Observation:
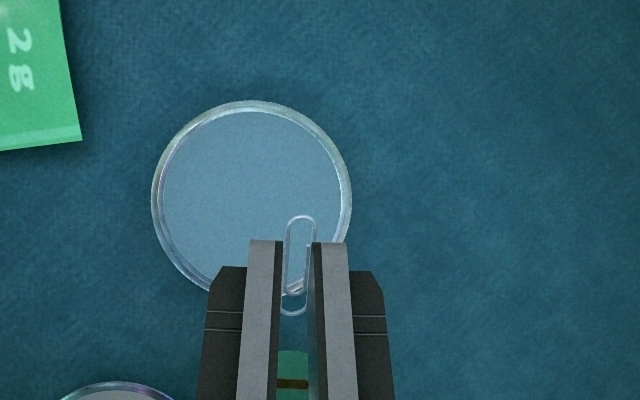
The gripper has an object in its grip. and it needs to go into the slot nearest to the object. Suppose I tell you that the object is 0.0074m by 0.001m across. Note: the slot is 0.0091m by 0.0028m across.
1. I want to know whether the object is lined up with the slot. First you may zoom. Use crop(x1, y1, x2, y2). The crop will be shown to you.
crop(120, 110, 410, 400)
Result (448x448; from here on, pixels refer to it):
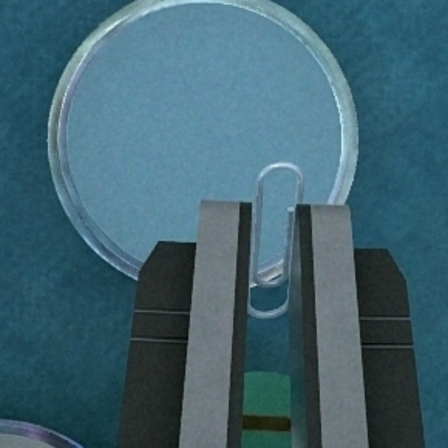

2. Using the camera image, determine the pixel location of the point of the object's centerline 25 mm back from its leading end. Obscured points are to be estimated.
(276, 180)

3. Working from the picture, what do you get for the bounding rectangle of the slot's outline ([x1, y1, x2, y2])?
[233, 415, 291, 431]

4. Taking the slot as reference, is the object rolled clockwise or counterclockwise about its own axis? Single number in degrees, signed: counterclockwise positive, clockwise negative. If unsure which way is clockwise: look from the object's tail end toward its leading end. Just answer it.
10

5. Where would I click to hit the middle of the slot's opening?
(262, 423)

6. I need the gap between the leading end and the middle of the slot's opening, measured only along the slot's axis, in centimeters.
2.76 cm

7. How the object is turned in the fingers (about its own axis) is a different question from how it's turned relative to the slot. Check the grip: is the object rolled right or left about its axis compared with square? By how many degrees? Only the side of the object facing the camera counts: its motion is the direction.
right, 9°

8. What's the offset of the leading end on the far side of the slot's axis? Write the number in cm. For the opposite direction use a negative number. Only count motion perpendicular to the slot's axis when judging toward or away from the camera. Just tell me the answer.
-0.52

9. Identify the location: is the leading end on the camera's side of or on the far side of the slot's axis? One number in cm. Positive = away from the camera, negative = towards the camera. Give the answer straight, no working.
-0.52

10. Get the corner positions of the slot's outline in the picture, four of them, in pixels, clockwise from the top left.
(234, 415), (291, 417), (291, 431), (233, 428)

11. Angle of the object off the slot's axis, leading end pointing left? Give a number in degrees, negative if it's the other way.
-1

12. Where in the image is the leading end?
(267, 317)

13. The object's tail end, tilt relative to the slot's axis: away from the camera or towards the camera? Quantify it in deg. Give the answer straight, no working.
towards, 2°

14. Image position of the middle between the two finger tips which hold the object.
(271, 286)
